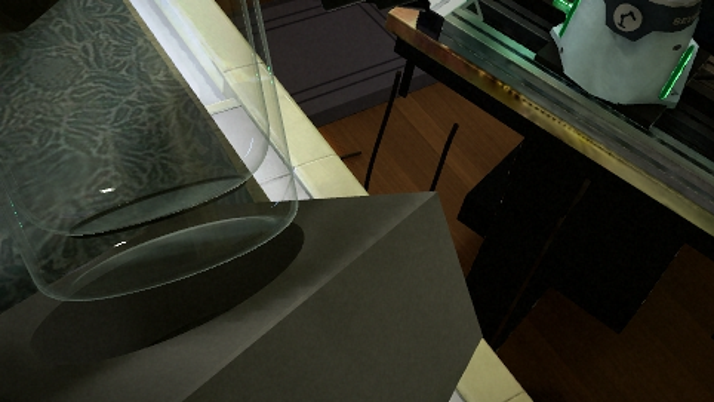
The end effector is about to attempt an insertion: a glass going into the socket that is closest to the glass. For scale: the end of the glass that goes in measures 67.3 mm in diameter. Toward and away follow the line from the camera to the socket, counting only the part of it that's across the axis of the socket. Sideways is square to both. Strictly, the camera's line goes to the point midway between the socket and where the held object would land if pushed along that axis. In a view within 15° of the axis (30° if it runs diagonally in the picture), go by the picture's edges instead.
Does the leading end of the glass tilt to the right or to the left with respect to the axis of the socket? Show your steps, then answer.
Leading end at x=176, y=253
50 mm back along its center line: x=107, y=50
If it were straight, that would be at x=88, y=55
The difference has a component of 20.2 px to the right
At about 4.57 px/mm, that's 20.2 / 4.57 = 4.4 mm
Its rear end leans asin(4.4 / 50) = 5° that way, so its leading end points to the left
Answer: left

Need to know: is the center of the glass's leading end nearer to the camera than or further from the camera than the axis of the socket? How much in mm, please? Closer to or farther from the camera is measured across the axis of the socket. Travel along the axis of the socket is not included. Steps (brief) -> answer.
Leading end at x=176, y=253, socket at x=170, y=282
Gap along the axis ≈ 5.3 mm
Pushed straight in, it lands at x=184, y=272
Its miss has a component of 3.7 px further from the camera
Scale that way ≈ 1.25 px/mm
Offset = 3.7 / 1.25 = 3.0 mm
Answer: 3.0 mm further

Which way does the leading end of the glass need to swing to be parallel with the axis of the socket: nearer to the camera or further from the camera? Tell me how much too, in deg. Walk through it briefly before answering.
If it were straight, the glass would be seen about 74° from end-on
It's seen about 78° from end-on
Its rear end leans 78 - 74 = 4° further from the camera, so its leading end points nearer to the camera
Answer: 4 degrees further

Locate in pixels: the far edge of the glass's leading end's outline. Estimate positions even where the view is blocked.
x=165, y=234

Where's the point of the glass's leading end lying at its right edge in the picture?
x=293, y=214

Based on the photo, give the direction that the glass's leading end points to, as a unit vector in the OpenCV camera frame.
[0.25, 0.94, 0.22]

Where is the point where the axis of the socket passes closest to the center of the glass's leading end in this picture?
x=161, y=263
